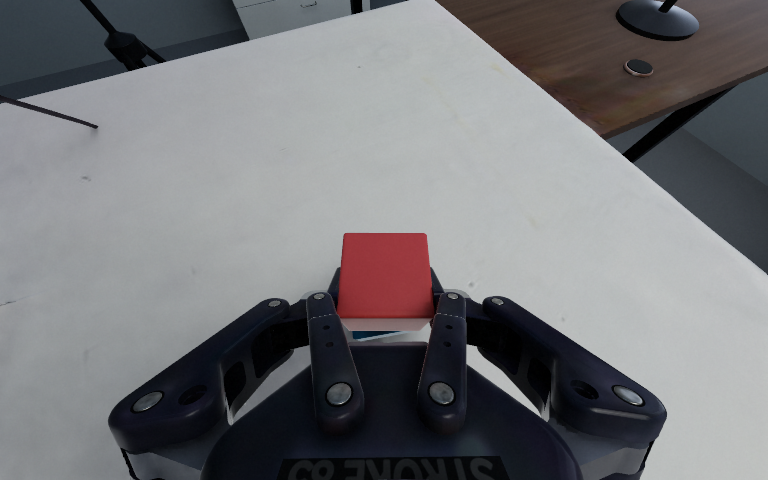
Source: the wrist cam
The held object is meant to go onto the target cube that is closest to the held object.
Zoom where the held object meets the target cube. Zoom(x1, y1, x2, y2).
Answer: zoom(310, 210, 470, 370)
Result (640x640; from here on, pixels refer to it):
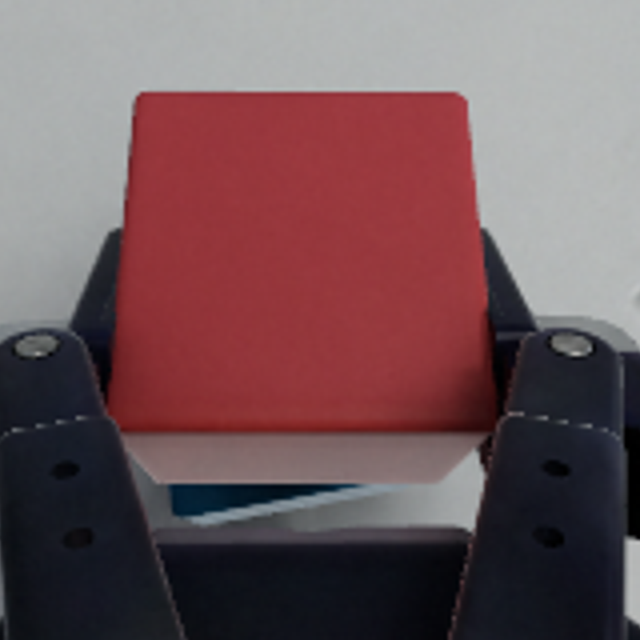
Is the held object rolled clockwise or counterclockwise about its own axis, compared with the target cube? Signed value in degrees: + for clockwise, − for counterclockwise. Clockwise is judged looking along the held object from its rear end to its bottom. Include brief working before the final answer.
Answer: Across its bottom, its midline runs from (162, 341) to (434, 341)
Matched to the target cube, that would run from (162, 363) to (431, 320)
So it's rolled about 9° clockwise
=> 9
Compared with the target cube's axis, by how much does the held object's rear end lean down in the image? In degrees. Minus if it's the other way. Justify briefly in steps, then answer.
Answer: Bottom at (298, 341)
30 mm back along its center line: (300, 289)
If it were straight, that would be at (297, 301)
The difference has a component of 12.9 px up in the image
At about 6.41 px/mm, that's 12.9 / 6.41 = 2.0 mm
Its rear end leans asin(2.0 / 30) = 4° that way, so its bottom points down in the image
=> -4
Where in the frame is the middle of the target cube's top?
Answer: (283, 359)
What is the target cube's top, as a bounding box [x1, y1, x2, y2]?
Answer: [144, 219, 436, 519]
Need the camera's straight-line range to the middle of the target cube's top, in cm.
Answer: 18.9 cm
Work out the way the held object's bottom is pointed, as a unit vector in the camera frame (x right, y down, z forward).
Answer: [-0.01, 0.48, 0.88]
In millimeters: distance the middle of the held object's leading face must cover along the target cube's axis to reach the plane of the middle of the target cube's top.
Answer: Can't tell exactly from nearly end-on: about 0 to 20 mm. A side view would help.
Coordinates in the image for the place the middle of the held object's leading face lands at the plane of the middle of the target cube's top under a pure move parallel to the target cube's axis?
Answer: (298, 355)
